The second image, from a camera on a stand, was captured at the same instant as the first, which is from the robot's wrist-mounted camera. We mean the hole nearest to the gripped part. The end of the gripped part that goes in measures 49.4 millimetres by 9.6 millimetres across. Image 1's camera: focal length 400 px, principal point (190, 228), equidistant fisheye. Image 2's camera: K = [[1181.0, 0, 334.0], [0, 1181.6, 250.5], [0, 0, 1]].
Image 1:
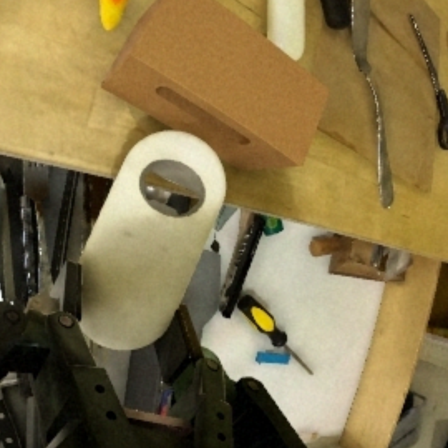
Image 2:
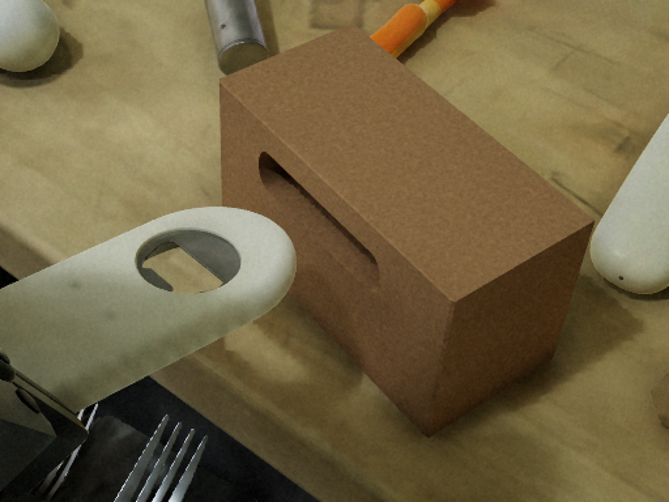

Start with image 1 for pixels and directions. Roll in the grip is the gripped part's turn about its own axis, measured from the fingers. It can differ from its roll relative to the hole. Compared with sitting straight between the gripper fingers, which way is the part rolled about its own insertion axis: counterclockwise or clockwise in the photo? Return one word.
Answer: counterclockwise
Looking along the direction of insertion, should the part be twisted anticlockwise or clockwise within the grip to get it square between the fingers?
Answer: clockwise
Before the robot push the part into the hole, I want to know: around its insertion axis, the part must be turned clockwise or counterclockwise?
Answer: Clockwise
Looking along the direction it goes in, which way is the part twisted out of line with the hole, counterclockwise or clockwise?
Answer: It's twisted 14° counterclockwise out of line.
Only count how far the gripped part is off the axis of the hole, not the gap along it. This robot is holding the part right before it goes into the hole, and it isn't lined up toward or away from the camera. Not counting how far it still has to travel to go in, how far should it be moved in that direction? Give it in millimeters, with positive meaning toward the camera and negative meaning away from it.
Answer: -2.5 mm
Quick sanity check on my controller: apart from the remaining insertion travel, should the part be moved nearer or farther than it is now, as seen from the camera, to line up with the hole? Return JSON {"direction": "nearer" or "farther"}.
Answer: {"direction": "farther"}
